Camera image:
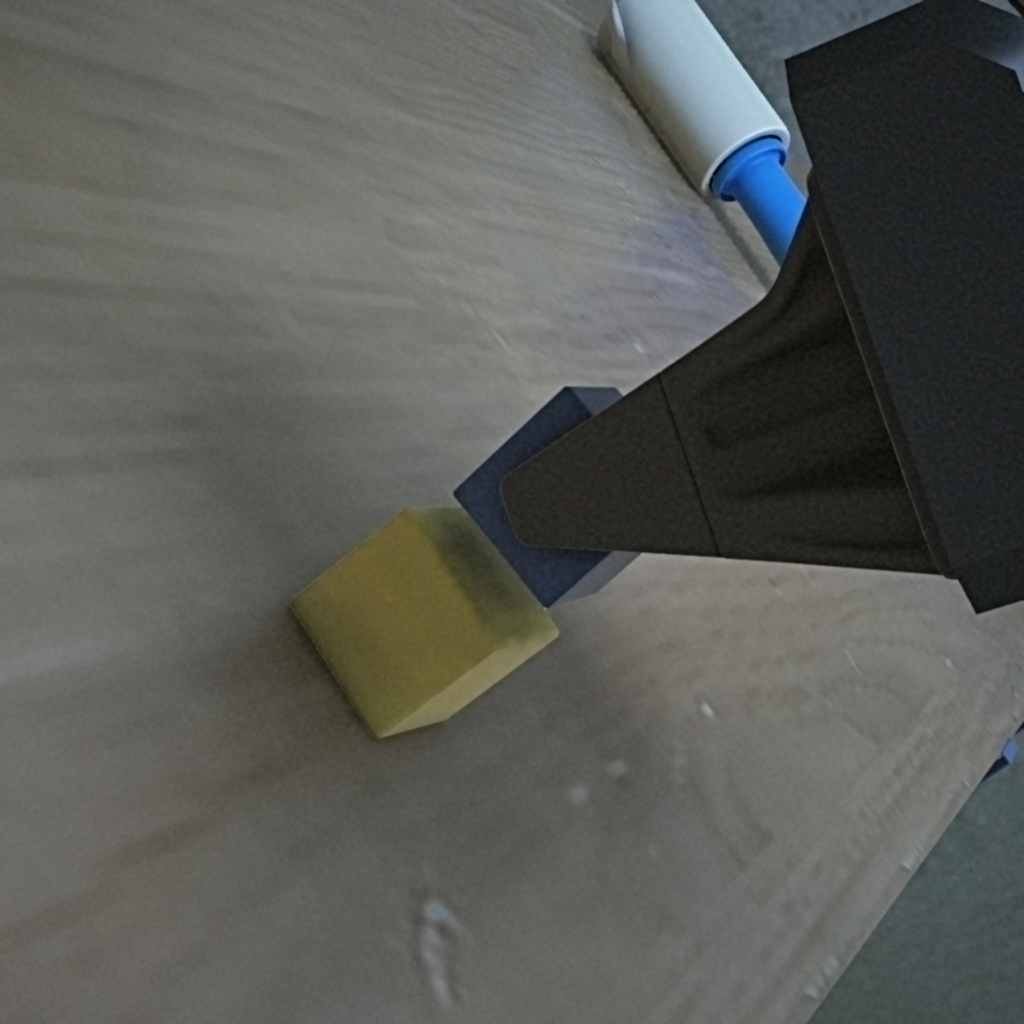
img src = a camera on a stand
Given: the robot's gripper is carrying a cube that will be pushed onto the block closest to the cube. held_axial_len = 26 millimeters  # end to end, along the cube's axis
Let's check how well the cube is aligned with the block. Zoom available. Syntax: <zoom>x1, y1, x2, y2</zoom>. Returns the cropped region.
<zoom>310, 440, 580, 710</zoom>
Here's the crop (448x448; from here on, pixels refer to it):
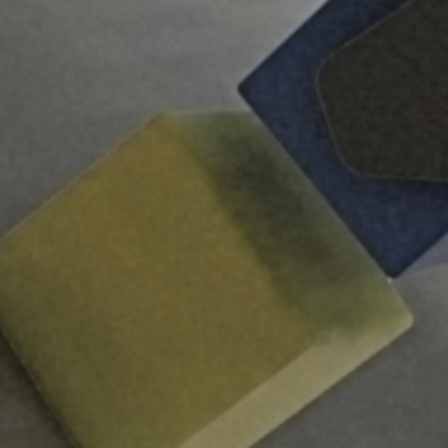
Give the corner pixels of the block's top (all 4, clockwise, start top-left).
(159, 106), (275, 103), (420, 322), (314, 343)
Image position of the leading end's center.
(355, 175)
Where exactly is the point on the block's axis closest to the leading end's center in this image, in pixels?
(351, 173)
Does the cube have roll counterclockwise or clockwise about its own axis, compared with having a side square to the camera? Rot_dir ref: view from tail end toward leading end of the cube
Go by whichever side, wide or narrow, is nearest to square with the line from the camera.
clockwise
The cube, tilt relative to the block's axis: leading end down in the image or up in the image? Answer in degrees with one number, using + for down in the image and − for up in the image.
4
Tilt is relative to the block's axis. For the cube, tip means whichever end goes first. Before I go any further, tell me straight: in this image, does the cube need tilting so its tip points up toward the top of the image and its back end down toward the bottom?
Yes
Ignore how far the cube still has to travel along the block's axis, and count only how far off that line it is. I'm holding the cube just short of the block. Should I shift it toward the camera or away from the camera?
I should shift it toward the camera.
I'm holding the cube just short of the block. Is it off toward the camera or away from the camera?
It's off away from the camera.
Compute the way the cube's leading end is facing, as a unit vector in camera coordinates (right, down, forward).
[-0.70, 0.65, 0.30]
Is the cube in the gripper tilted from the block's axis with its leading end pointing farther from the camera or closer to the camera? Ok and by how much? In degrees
1 deg closer
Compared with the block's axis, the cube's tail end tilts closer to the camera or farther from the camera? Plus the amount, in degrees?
1 deg farther
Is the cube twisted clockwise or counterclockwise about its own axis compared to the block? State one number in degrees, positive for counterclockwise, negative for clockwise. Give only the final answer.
3
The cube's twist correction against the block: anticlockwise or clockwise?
The twist correction is clockwise.
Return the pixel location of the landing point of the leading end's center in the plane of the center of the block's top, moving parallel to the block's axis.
(298, 219)
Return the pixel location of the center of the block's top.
(294, 217)
